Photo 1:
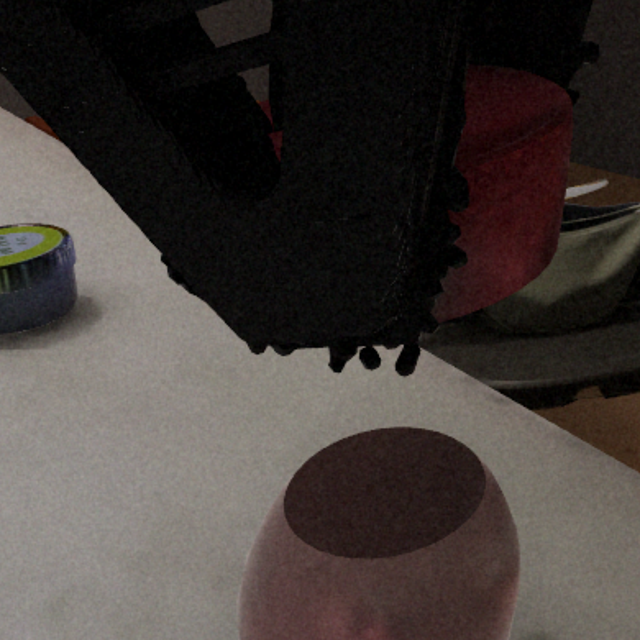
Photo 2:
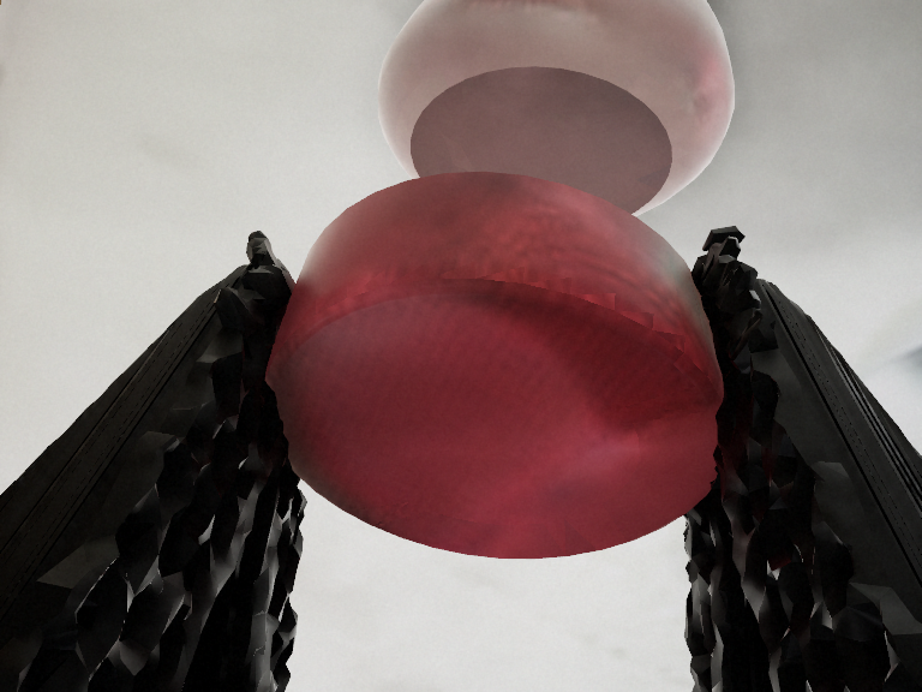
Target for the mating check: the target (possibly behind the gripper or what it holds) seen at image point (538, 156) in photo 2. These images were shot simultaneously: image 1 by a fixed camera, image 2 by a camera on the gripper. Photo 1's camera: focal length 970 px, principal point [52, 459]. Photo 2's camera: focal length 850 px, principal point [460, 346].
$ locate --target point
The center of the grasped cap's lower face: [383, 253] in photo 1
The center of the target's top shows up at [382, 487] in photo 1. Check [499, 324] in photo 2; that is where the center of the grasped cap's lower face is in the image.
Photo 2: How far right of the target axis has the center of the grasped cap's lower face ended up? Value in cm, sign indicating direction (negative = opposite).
-0.04
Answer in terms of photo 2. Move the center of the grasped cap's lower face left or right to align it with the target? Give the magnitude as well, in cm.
0.04 cm right
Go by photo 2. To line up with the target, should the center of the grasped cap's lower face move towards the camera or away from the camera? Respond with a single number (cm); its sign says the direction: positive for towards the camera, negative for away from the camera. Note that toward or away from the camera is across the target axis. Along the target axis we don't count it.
0.06
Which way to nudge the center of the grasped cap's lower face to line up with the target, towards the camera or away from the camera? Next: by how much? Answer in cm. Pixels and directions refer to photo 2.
0.06 cm towards
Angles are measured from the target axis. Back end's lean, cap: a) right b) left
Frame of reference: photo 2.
a
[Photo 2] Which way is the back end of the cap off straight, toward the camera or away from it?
Toward the camera, by 2°.
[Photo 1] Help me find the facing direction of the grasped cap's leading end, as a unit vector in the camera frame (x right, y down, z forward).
[0.18, 0.82, 0.55]
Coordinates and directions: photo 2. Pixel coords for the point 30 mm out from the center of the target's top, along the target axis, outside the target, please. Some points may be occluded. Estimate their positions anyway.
[499, 346]
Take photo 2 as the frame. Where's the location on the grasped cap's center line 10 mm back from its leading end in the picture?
[490, 409]
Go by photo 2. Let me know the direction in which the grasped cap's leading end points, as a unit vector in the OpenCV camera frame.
[0.10, -0.66, 0.74]
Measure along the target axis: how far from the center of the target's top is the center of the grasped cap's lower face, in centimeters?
2.67 cm
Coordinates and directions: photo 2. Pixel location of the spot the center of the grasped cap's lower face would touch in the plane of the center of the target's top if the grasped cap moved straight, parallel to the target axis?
[533, 160]
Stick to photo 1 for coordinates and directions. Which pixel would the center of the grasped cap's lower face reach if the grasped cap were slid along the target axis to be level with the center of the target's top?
[379, 484]
